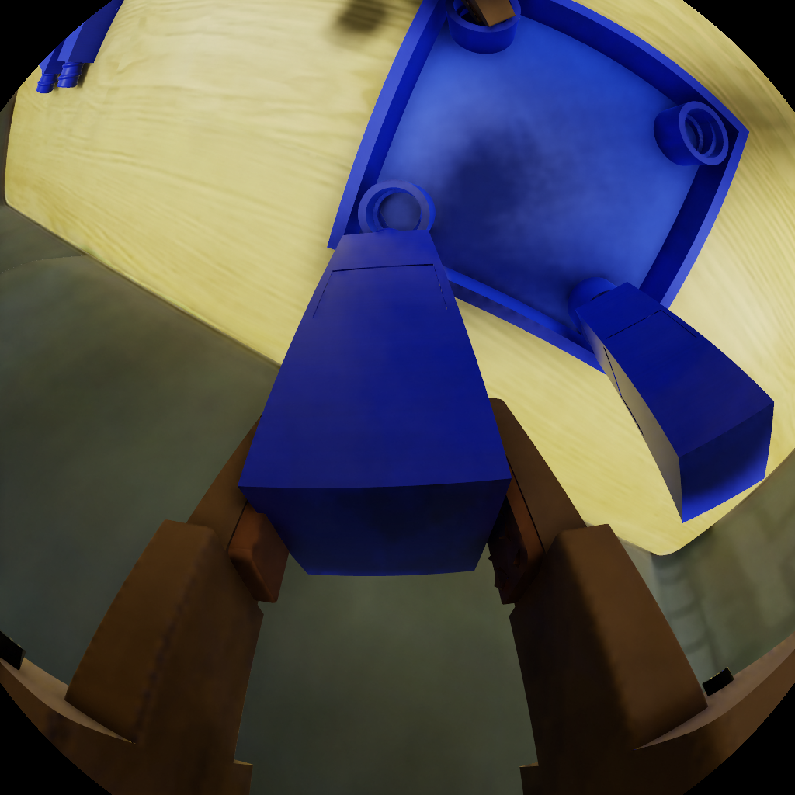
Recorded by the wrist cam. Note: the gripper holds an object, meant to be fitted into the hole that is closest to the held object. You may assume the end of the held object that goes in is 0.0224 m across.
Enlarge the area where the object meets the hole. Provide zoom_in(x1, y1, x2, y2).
zoom_in(210, 140, 430, 360)
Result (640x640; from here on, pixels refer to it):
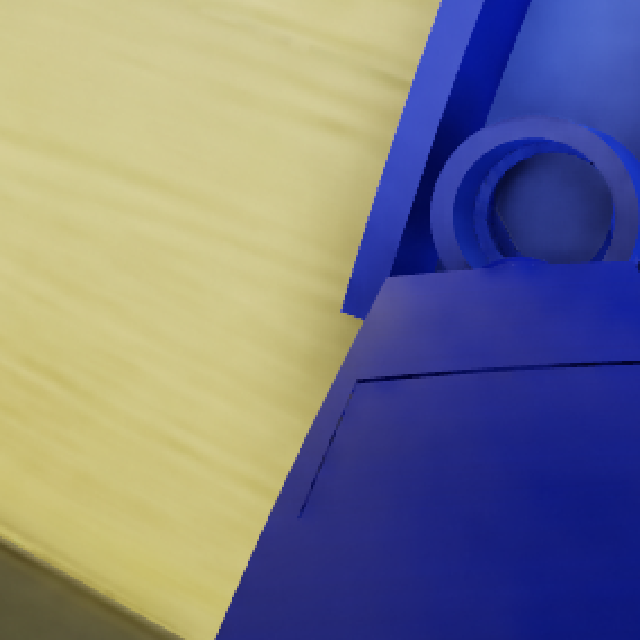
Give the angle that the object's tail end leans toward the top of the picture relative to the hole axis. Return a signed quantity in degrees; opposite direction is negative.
-9
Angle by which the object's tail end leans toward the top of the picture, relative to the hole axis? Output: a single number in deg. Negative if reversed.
-9
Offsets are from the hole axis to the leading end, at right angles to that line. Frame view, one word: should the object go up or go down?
up
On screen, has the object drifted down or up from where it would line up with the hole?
Down
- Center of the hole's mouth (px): x=532, y=217
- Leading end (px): x=519, y=320
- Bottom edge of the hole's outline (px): x=532, y=296
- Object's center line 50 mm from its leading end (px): x=514, y=462
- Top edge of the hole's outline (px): x=532, y=137
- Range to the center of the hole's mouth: 15.2 cm
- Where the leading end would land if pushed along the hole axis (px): x=527, y=315
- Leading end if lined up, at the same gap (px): x=524, y=218
